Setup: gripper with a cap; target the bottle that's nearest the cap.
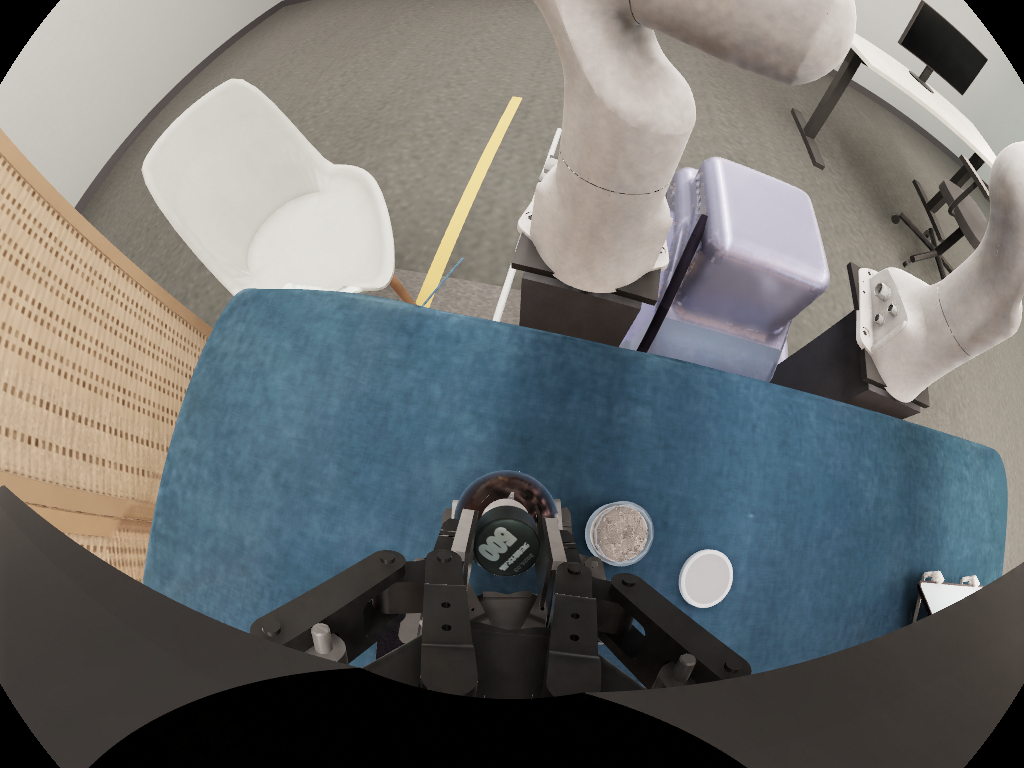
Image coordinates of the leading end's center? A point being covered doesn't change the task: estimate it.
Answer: (506, 533)
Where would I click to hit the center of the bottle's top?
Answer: (505, 523)
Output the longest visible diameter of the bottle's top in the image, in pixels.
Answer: 51 px
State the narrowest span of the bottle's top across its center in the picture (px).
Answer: 49 px
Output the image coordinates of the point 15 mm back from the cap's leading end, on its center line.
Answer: (506, 548)
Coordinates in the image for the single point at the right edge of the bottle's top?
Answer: (531, 523)
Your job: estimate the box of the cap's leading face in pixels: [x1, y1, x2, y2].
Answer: [475, 505, 537, 560]
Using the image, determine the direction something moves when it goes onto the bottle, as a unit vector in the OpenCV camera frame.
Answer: [-0.01, 0.32, 0.95]
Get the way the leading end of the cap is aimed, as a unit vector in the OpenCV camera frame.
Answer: [-0.01, -0.08, 1.00]
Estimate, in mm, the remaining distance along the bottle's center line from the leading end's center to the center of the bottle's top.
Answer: Unclear when looking along the axis: about 0 to 21 mm. A side view would help.
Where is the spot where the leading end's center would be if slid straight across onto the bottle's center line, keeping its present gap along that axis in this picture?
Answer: (505, 523)
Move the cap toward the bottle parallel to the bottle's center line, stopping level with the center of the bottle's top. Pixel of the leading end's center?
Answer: (506, 532)
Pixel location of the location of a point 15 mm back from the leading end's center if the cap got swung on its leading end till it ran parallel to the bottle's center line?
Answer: (506, 535)
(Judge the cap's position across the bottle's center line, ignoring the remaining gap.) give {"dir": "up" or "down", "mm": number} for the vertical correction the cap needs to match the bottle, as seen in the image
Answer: {"dir": "up", "mm": 5}
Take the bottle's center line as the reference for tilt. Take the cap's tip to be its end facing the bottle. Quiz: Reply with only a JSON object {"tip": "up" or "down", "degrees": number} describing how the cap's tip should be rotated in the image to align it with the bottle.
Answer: {"tip": "down", "degrees": 23}
